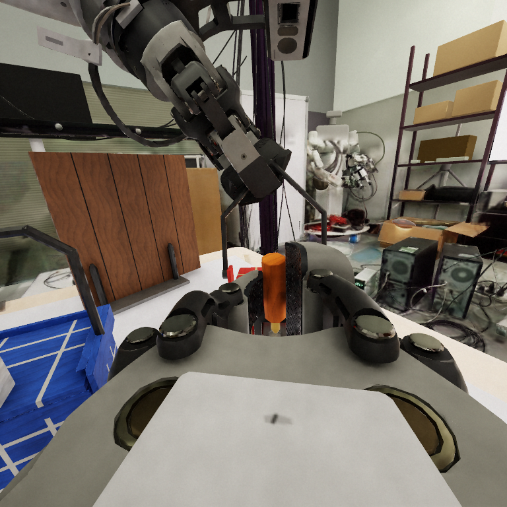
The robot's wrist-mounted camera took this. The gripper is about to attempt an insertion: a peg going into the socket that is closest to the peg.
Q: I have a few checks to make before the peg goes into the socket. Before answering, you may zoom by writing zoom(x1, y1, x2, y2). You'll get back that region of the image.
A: zoom(220, 270, 320, 370)
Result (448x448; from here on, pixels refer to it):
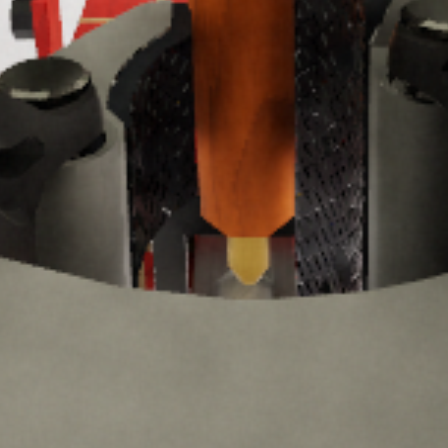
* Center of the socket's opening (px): [244, 290]
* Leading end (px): [249, 277]
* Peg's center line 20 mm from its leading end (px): [246, 181]
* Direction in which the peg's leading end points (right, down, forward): [0.07, 0.85, 0.51]
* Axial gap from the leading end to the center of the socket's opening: 2.0 mm
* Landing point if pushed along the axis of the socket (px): [249, 287]
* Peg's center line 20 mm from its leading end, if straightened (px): [245, 162]

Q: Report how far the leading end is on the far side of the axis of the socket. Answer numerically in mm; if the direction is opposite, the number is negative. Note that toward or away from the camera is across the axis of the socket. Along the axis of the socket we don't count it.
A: 0.5

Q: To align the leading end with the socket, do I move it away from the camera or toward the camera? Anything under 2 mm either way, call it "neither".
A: neither

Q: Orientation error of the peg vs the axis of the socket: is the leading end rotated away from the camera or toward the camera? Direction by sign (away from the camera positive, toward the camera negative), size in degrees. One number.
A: 12

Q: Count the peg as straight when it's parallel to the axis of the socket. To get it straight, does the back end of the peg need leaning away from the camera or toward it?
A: Away from the camera
